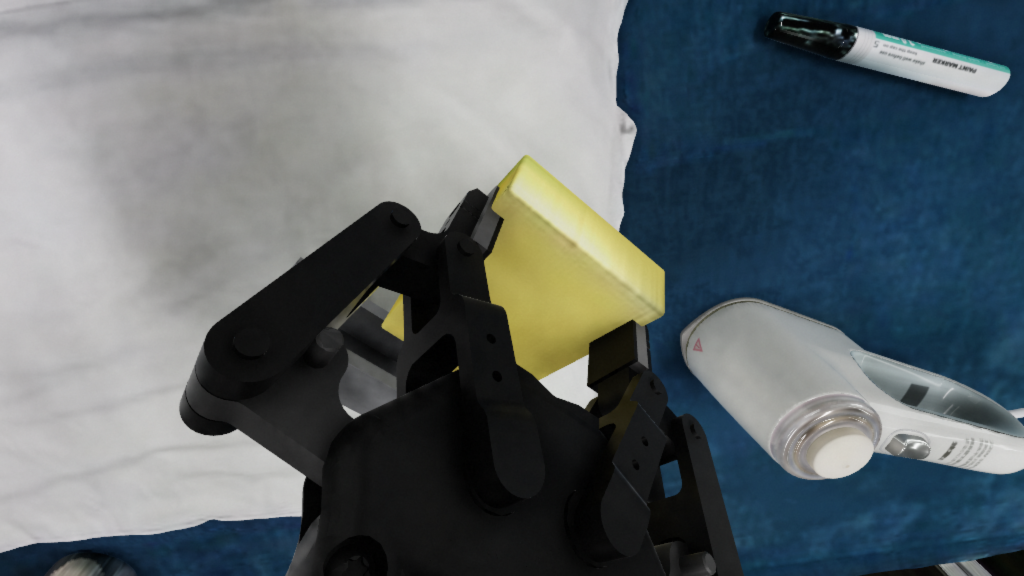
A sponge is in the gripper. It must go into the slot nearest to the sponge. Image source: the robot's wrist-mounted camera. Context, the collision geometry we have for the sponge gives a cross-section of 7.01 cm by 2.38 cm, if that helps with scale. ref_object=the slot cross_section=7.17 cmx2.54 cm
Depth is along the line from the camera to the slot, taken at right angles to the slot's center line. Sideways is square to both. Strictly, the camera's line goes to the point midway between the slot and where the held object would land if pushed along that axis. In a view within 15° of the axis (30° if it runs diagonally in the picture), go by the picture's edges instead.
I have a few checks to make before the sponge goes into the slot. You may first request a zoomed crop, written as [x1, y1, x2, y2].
[220, 146, 650, 576]
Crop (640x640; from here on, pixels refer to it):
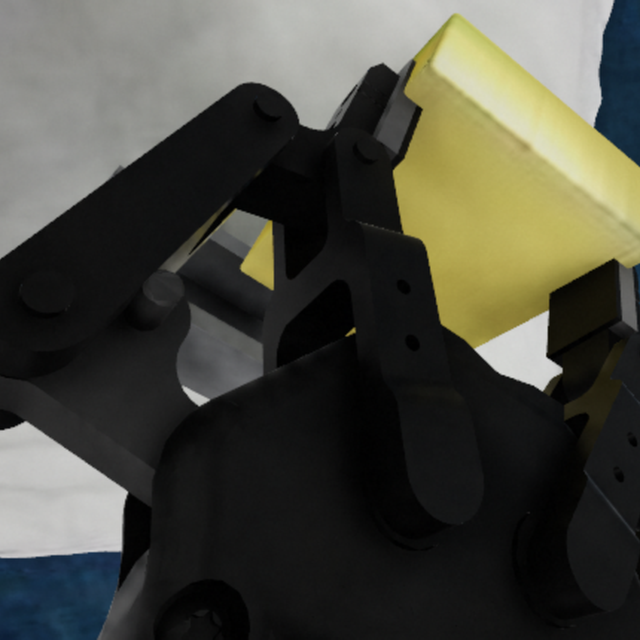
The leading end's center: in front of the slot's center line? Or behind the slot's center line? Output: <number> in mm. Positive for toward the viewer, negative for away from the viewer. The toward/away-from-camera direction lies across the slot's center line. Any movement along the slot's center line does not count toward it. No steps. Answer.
-7.9
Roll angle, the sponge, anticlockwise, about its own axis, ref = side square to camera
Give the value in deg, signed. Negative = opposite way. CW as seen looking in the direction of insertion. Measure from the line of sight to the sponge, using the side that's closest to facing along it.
24
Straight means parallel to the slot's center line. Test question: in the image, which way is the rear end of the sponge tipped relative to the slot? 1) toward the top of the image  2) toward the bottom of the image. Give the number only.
1
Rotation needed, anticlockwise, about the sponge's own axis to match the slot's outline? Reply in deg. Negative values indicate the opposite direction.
1
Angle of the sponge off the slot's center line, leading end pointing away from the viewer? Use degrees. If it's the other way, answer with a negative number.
-1
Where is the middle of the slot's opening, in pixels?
(245, 296)
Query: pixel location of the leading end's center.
(343, 299)
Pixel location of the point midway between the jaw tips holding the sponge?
(498, 174)
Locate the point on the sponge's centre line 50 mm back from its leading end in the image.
(428, 234)
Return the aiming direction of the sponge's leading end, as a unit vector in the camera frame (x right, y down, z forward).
[-0.58, 0.47, 0.66]
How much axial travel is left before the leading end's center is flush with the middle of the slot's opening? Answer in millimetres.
33.9 mm
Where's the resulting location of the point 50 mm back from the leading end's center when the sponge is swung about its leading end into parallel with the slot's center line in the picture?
(429, 239)
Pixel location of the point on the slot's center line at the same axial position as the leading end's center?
(285, 260)
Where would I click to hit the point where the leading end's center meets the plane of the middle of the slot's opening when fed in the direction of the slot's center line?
(298, 331)
